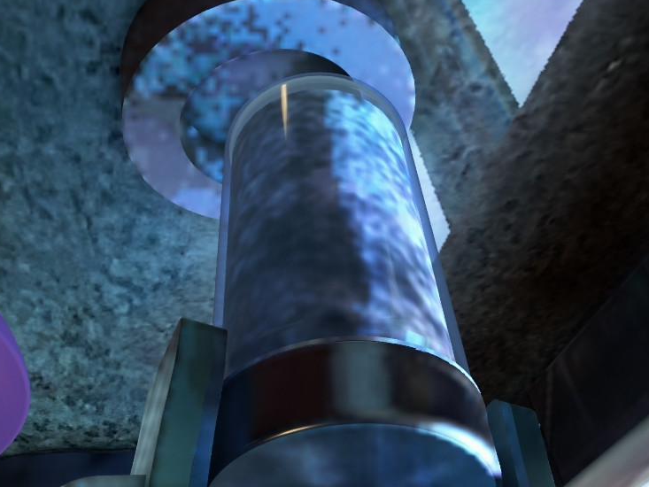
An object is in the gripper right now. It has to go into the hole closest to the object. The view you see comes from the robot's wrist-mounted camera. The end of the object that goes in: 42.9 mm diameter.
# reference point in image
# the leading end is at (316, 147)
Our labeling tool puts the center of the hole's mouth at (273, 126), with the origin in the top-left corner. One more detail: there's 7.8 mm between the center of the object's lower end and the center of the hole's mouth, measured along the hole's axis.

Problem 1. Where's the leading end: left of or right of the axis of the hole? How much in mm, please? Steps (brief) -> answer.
Leading end at (316, 147), hole at (273, 126)
Gap along the axis ≈ 7.8 mm
Pushed straight in, it lands at (310, 126)
Its miss has a component of 36.5 px right
Scale that way ≈ 4.12 px/mm
Offset = 36.5 / 4.12 = 8.9 mm
Answer: 8.9 mm right
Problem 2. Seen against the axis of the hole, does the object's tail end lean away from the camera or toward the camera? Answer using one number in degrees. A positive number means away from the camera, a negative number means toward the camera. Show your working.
Leading end at (316, 147)
50 mm back along its center line: (330, 300)
If it were straight, that would be at (361, 323)
The difference has a component of 24.8 px toward the camera
At about 2.85 px/mm, that's 24.8 / 2.85 = 8.7 mm
Its tail end leans asin(8.7 / 50) = 10° that way, so its leading end points away from the camera
Answer: -10
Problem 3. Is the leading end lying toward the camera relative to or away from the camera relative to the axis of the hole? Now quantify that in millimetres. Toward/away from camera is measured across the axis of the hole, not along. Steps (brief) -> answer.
Leading end at (316, 147), hole at (273, 126)
Gap along the axis ≈ 7.8 mm
Pushed straight in, it lands at (310, 126)
Its miss has a component of 8.1 px away from the camera
Scale that way ≈ 3.07 px/mm
Offset = 8.1 / 3.07 = 2.6 mm
Answer: 2.6 mm away
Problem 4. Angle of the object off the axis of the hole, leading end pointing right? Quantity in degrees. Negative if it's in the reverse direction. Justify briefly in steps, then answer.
Leading end at (316, 147)
50 mm back along its center line: (330, 300)
If it were straight, that would be at (361, 323)
The difference has a component of 25.9 px left
At about 5.25 px/mm, that's 25.9 / 5.25 = 4.9 mm
Its tail end leans asin(4.9 / 50) = 6° that way, so its leading end points right
Answer: +6
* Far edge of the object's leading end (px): (329, 214)
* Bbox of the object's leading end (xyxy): [228, 69, 403, 215]
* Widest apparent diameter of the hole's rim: 186 px
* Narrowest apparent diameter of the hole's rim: 140 px
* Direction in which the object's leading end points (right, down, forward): [-0.05, -0.65, 0.75]
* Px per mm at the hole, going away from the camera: 3.1
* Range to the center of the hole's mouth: 18.1 cm
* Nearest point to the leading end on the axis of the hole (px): (277, 148)
